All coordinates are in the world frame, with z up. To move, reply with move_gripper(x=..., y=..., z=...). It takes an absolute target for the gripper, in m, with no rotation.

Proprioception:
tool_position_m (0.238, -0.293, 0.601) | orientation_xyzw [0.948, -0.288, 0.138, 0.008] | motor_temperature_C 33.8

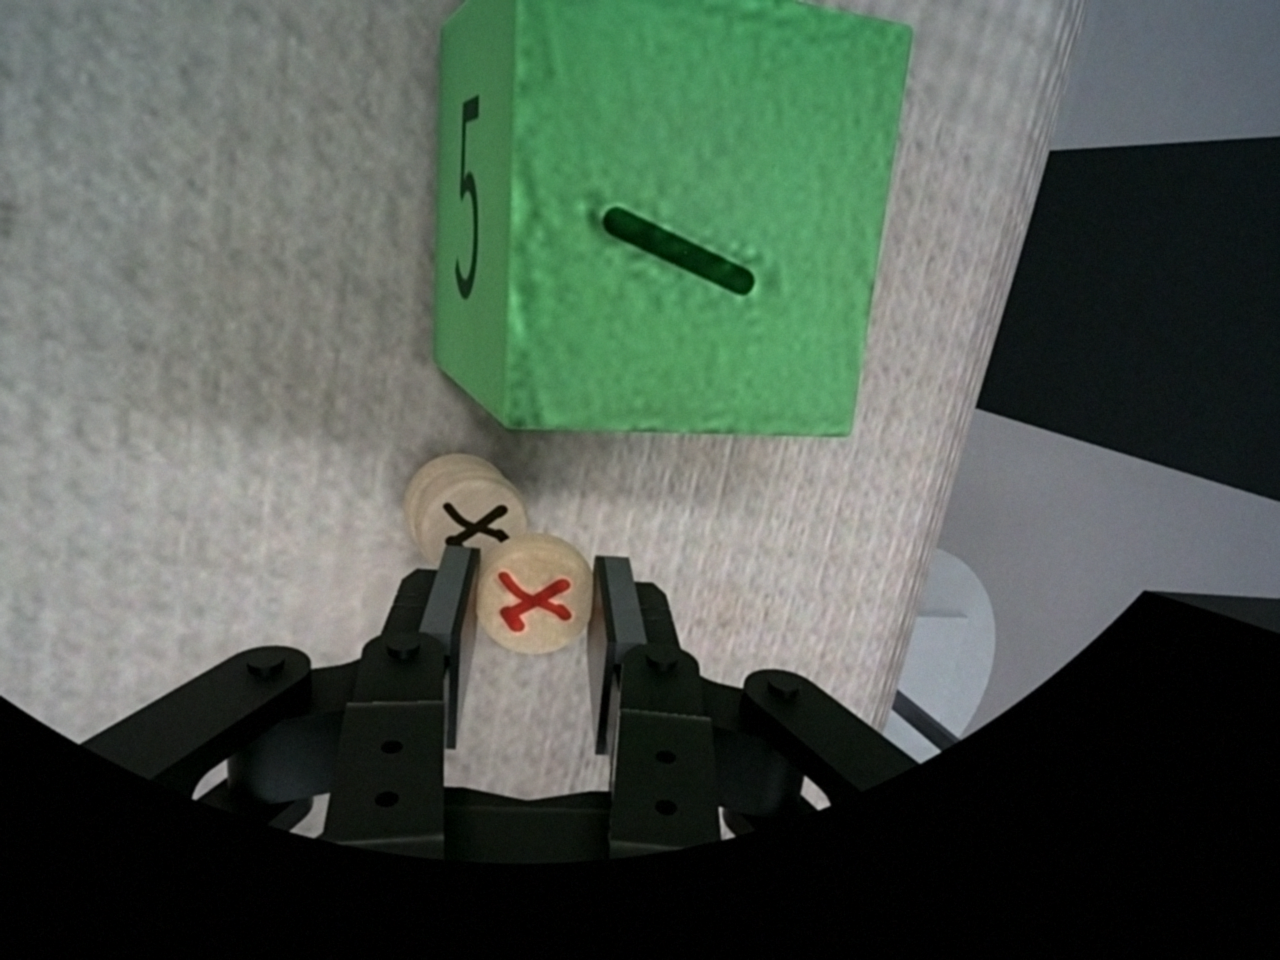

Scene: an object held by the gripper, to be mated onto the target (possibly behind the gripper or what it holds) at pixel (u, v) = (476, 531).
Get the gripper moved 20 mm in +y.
move_gripper(x=0.238, y=-0.273, z=0.601)
